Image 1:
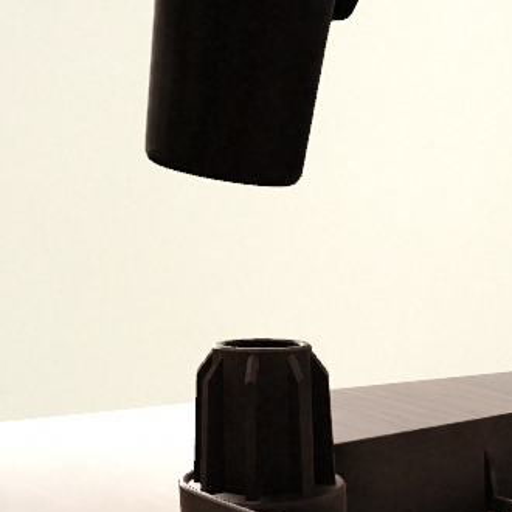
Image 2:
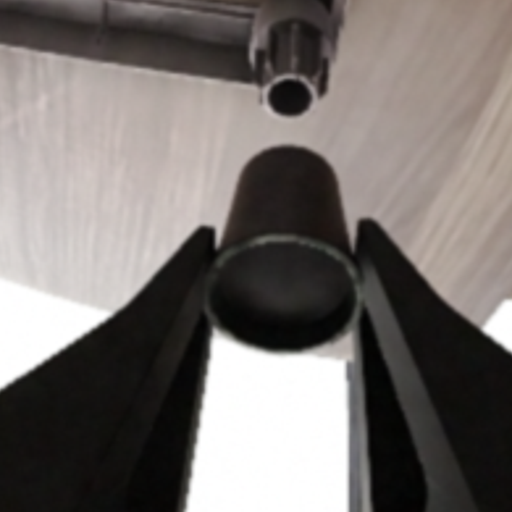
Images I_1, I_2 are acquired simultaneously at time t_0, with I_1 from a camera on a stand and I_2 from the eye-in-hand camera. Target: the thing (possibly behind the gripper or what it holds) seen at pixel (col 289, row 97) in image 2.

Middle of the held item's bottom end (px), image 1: [223, 171]
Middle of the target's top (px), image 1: [263, 343]
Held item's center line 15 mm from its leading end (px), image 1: [236, 68]
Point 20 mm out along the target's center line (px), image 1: [261, 205]
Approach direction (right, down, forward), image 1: [-0.02, 0.99, 0.15]
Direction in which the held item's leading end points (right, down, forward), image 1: [-0.20, 0.94, 0.27]
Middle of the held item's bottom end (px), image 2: [287, 187]
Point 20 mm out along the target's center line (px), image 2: [287, 146]
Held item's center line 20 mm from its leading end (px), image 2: [286, 236]
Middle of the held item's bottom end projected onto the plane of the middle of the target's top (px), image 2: [290, 123]
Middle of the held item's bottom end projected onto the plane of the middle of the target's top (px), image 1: [226, 338]
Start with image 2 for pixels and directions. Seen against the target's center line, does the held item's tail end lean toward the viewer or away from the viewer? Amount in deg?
12.6 deg toward
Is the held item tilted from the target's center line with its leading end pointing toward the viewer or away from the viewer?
Away
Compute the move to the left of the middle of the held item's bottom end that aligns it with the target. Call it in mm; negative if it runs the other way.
0.4
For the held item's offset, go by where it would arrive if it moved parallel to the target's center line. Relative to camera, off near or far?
Far
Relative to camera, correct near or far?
Near
